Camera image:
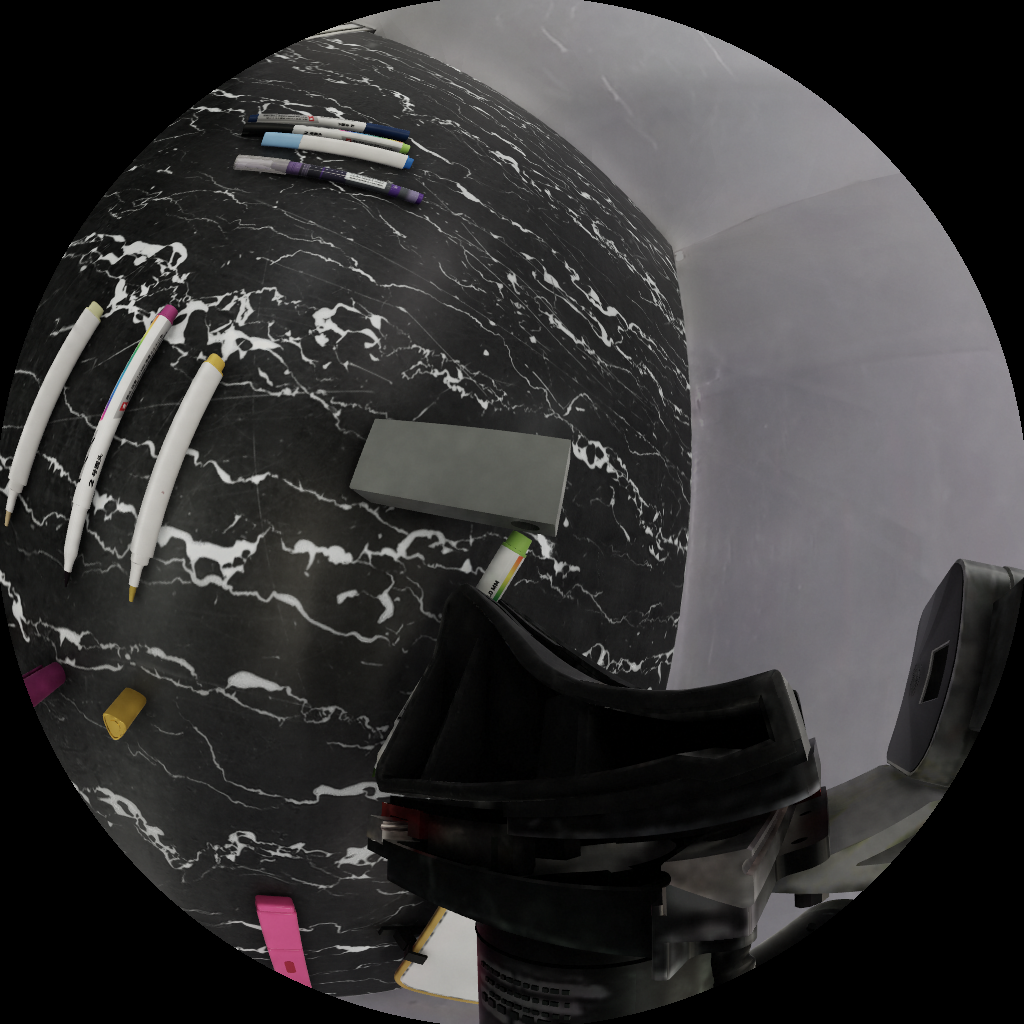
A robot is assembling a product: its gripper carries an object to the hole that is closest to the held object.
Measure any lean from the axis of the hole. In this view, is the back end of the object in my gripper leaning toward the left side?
Yes

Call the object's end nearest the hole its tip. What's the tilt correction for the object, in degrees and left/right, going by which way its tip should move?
19° left

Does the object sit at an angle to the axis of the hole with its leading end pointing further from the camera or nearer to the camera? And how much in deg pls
nearer, 8°

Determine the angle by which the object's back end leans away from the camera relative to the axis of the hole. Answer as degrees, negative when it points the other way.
8

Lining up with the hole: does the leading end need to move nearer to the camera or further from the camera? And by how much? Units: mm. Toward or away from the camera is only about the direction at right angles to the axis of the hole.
nearer, 2.8 mm

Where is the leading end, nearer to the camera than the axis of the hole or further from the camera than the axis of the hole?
further

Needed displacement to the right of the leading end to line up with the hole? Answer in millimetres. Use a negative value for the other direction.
0.1
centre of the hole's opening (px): [525, 526]
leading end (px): [522, 535]
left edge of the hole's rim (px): [510, 522]
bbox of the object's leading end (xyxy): [513, 529, 532, 541]
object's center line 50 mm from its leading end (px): [459, 640]
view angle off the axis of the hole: 76°
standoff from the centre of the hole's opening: 3.2 mm
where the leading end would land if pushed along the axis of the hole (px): [524, 527]
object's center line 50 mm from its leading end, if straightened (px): [495, 658]
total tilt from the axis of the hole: 20°
